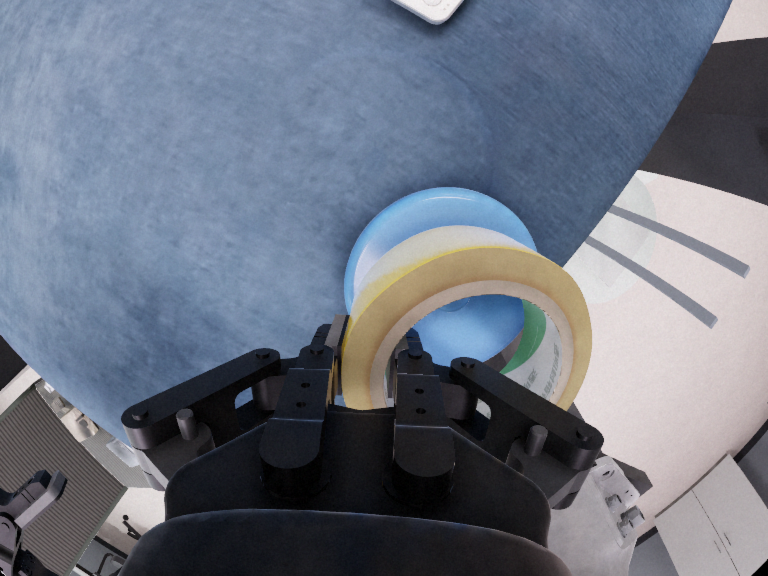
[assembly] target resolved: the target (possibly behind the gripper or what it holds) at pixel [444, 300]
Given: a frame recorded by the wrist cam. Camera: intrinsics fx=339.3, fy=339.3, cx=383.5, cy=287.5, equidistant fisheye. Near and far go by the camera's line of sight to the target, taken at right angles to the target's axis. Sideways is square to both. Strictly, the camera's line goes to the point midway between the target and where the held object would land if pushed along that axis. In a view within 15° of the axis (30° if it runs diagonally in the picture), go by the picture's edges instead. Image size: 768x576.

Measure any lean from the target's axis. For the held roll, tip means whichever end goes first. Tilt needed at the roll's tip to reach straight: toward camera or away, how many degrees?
Toward, 3°
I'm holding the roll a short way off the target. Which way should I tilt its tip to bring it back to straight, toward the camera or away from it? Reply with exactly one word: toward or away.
toward
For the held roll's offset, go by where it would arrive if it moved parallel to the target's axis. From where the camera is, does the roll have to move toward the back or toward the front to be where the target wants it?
front
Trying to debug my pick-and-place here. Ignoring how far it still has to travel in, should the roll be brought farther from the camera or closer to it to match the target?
Closer
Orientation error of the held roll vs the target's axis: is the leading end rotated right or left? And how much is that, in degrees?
left, 3°
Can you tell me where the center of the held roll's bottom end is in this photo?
(454, 328)
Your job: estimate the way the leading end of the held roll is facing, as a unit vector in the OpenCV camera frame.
[-0.01, -0.34, 0.94]
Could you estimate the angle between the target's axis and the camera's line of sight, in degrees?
27°
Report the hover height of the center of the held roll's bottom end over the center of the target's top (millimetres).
6.3 mm
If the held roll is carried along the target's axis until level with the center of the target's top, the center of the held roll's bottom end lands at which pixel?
(452, 322)
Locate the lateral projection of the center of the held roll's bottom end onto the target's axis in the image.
(446, 305)
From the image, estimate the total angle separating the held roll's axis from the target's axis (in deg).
4°
